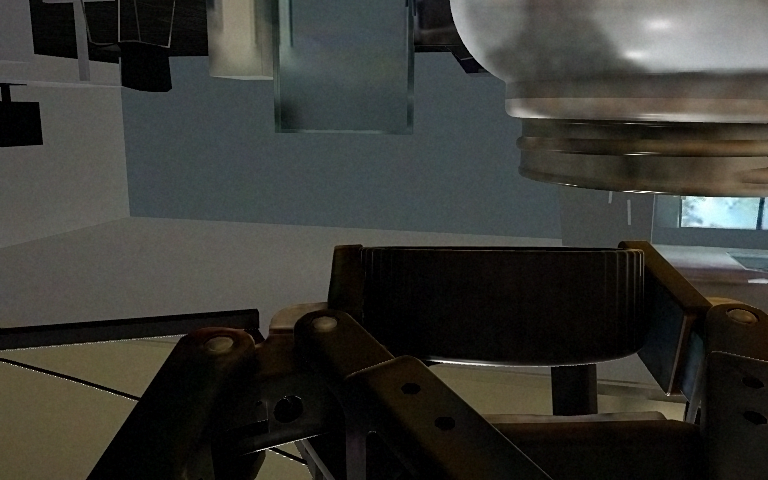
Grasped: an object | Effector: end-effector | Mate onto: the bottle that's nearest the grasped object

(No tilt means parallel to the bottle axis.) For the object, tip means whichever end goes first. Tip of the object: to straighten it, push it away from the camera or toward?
Toward
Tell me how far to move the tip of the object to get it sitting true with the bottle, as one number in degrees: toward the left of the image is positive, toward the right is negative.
-4°
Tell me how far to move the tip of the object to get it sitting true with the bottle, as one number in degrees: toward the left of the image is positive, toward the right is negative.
-4°
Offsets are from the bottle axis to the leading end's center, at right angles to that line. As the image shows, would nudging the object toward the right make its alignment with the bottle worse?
No
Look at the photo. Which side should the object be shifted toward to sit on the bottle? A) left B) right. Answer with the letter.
B
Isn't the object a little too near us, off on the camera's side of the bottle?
No
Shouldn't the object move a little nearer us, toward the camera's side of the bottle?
Yes
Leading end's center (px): (496, 247)
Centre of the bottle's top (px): (655, 179)
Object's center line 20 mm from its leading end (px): (495, 328)
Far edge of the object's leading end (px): (510, 246)
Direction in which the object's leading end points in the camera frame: [0.01, -1.00, -0.01]
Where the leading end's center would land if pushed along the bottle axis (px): (500, 169)
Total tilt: 11 degrees
